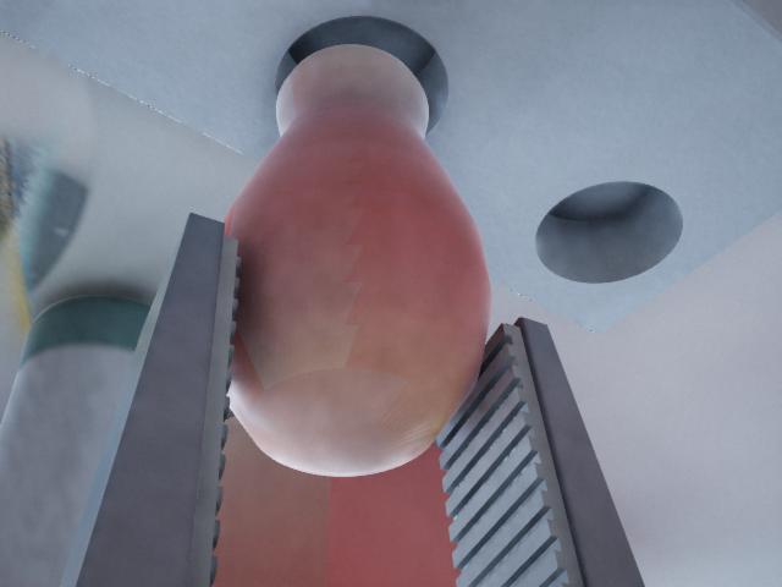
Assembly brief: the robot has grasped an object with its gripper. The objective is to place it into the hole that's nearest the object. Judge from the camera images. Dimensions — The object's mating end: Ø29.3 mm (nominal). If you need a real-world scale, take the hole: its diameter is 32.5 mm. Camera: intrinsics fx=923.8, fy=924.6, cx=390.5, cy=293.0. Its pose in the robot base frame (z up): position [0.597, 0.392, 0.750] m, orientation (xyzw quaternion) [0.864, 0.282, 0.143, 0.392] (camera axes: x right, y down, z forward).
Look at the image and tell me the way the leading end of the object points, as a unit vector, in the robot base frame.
[0.02, -0.01, -1.00]
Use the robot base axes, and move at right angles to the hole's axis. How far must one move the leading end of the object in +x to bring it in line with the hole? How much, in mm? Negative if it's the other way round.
1.5
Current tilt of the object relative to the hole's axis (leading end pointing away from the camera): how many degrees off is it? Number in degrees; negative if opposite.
1.4
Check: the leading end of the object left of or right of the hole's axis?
Left
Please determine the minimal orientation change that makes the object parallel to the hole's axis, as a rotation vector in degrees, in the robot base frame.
[1, 1, 0]
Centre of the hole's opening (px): (362,91)
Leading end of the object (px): (352,105)
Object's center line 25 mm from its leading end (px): (350,195)
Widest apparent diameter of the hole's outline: 173 px
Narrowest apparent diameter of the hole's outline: 140 px
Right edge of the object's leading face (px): (425,105)
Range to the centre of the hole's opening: 17.8 cm
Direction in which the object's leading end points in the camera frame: [-0.02, -0.74, 0.67]
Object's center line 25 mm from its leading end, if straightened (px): (352,198)
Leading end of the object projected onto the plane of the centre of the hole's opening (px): (352,91)
